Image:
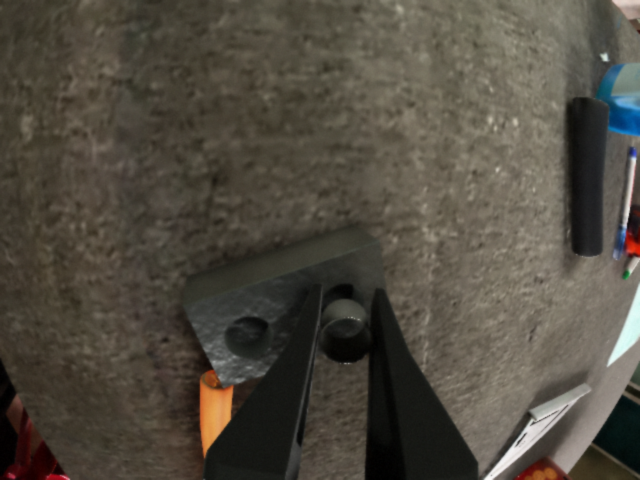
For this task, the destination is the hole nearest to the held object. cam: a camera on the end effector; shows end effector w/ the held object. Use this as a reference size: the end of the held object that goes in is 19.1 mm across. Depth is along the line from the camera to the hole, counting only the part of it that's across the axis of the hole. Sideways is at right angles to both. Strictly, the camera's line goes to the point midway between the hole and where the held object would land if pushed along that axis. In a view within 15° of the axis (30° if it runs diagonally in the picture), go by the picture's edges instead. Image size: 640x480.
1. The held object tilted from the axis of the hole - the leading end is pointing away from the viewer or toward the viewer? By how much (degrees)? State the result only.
18° away
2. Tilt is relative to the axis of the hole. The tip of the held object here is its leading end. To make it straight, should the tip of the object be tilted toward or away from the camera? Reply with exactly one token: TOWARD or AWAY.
TOWARD
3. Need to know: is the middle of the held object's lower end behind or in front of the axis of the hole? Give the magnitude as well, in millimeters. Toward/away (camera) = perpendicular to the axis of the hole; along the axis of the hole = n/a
3.9 mm behind
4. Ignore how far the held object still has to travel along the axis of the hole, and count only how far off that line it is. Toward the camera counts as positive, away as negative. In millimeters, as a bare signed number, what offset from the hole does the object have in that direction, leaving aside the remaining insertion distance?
-3.9
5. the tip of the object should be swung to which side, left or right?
left
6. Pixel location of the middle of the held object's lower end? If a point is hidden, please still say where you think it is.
(344, 319)
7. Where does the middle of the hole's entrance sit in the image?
(341, 305)
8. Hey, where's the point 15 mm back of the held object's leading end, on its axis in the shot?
(345, 334)
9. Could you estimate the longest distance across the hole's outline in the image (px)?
49
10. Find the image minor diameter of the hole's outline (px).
39
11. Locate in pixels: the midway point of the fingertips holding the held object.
(348, 292)
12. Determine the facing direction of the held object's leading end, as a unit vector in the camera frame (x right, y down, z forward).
[0.04, -0.17, 0.98]
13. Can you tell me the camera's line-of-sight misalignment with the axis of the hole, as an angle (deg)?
36
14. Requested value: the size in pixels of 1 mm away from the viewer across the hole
1.9
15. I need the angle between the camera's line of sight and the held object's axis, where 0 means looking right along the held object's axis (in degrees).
24
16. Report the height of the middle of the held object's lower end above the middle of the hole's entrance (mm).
3.8
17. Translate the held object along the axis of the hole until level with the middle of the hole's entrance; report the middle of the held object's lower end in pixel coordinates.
(341, 315)
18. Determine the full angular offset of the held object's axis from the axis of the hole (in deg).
21
